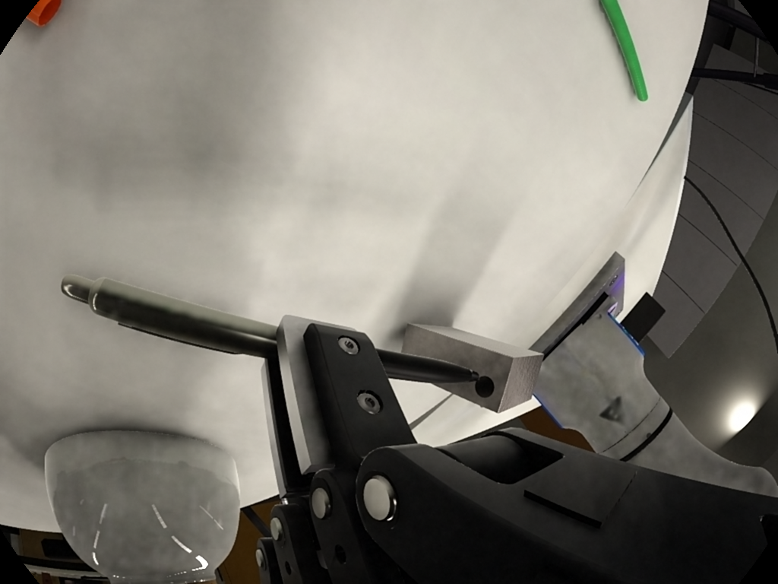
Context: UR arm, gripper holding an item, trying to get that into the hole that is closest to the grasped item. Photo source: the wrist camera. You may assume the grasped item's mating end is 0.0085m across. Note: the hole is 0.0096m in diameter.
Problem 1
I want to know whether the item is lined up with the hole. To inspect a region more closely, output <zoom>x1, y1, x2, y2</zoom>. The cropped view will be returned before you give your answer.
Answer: <zoom>400, 310, 520, 430</zoom>
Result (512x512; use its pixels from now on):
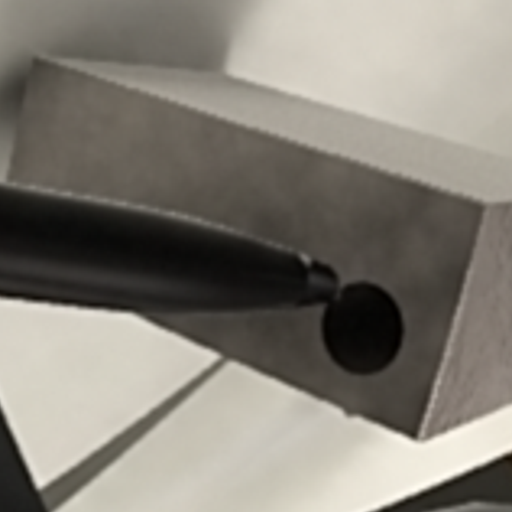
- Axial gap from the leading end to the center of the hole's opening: 11.4 mm
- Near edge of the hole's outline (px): (403, 320)
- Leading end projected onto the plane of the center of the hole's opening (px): (382, 275)
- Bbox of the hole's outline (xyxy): [321, 281, 403, 375]

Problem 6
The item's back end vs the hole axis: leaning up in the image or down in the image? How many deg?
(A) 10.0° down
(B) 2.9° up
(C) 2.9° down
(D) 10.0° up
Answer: D
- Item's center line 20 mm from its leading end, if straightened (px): (201, 303)

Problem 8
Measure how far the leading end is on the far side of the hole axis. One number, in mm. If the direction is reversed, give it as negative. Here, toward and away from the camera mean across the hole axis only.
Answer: -3.4

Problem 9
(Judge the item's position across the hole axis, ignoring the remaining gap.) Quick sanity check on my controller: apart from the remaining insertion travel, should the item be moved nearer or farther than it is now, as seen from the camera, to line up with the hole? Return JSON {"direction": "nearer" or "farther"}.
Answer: {"direction": "farther"}

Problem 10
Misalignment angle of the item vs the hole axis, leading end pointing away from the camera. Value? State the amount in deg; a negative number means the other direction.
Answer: -6.3
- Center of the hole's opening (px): (361, 328)
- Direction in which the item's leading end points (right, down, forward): [0.80, 0.26, 0.54]

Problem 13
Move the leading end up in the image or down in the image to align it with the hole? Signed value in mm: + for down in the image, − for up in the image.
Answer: 4.9
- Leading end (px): (325, 284)
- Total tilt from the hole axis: 11.8°
